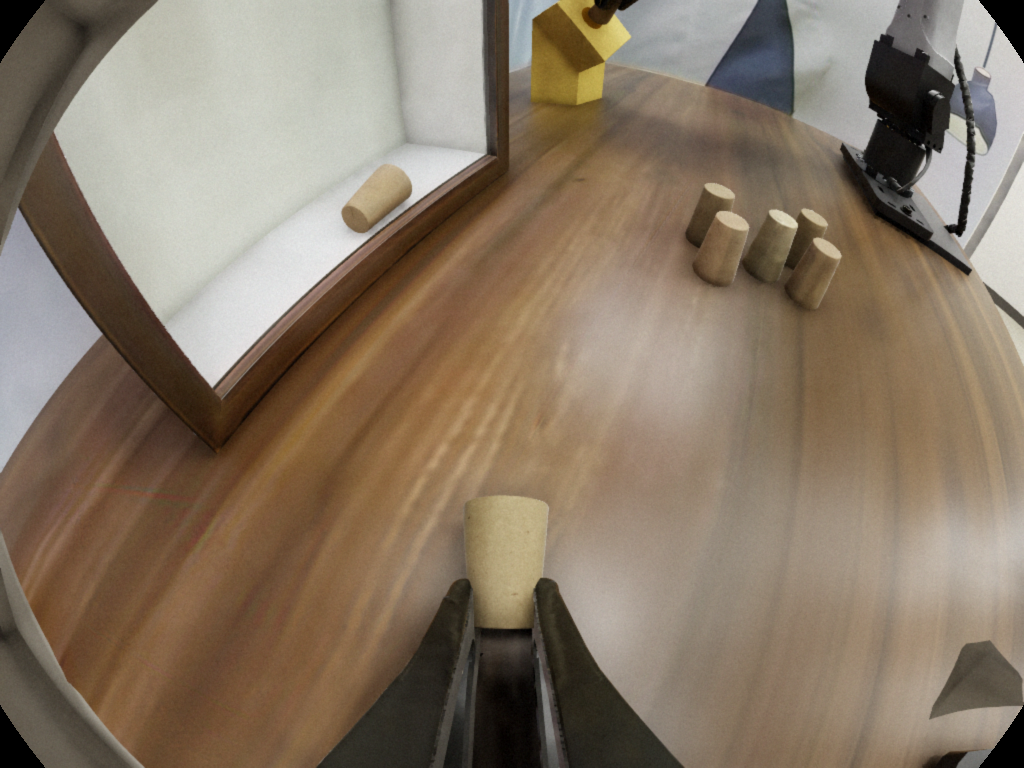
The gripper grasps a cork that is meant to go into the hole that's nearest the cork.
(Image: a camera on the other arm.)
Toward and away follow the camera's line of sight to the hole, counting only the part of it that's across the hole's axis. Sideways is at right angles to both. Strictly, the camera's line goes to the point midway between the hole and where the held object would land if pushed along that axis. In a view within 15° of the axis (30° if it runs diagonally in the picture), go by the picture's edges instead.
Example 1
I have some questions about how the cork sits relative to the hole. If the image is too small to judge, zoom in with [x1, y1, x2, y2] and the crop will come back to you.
[560, 0, 660, 100]
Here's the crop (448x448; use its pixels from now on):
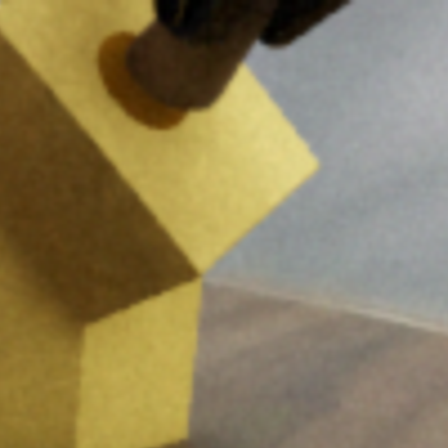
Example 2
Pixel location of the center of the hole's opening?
(143, 80)
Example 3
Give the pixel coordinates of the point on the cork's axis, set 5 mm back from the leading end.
(183, 60)
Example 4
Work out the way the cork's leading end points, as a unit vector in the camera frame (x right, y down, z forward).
[-0.26, -0.13, 0.96]
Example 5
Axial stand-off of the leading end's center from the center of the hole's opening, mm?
4.4 mm
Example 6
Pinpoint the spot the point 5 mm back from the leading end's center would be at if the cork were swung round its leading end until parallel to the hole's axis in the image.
(190, 65)
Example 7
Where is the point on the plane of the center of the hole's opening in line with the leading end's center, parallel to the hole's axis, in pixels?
(157, 82)
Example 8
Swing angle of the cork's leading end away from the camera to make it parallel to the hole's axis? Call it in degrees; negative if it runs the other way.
-5
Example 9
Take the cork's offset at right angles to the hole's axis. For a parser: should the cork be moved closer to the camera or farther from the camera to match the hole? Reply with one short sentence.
It should be moved closer to the camera.
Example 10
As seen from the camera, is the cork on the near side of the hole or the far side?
far
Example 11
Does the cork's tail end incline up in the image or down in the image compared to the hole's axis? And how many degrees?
Up, 18°
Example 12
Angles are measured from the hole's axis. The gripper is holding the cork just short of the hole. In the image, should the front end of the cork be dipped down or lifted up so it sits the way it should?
up
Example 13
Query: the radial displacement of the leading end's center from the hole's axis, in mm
3.9 mm
